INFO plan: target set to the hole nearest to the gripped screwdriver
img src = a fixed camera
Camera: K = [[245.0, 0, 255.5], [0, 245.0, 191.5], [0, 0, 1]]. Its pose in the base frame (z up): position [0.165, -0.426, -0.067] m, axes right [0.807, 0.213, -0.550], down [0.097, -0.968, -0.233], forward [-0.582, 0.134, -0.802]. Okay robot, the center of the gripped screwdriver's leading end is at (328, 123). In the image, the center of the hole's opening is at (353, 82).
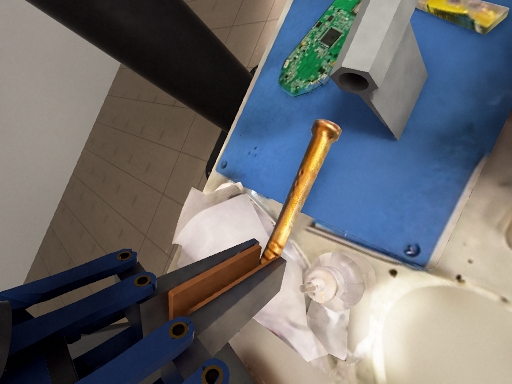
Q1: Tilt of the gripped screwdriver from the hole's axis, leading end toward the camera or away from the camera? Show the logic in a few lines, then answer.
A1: If it were straight, the gripped screwdriver would be seen about 70° from end-on
It's seen about 77° from end-on
Its back end leans 77 - 70 = 7° away from the camera, so its leading end points toward the camera
=> toward
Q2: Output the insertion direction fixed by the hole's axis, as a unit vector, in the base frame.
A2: [0.25, 0.97, 0.00]
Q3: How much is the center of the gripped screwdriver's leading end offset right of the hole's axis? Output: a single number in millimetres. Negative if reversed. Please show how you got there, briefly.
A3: Leading end at (328, 123), hole at (353, 82)
Gap along the axis ≈ 24.1 mm
Pushed straight in, it lands at (348, 80)
Its miss has a component of 5.6 px left
Scale that way ≈ 1.99 px/mm
Offset = 5.6 / 1.99 = 2.8 mm
=> -2.8
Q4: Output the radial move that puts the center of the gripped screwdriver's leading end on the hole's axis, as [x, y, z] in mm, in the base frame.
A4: [2.4, -0.6, -1.4]
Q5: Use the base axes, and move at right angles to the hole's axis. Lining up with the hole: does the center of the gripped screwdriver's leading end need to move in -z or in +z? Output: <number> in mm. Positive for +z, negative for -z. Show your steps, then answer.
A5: Move right ≈ 2.8 mm, along [0.86, -0.22, -0.46]
Move away from the camera ≈ 0.1 mm, along [-0.44, 0.11, -0.89]
z: 2.8 × -0.46 + 0.1 × -0.89 = -1.4 mm
=> -1.4
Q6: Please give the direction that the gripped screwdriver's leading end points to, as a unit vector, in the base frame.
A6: [0.29, 0.95, 0.11]
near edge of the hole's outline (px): (357, 73)
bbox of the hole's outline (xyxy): [338, 72, 368, 90]
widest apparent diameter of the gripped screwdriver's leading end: 29 px
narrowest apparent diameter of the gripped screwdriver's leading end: 7 px
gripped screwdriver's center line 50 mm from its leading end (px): (290, 211)
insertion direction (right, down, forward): [0.40, -0.91, -0.01]
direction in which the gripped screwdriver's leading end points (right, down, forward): [0.38, -0.92, -0.13]
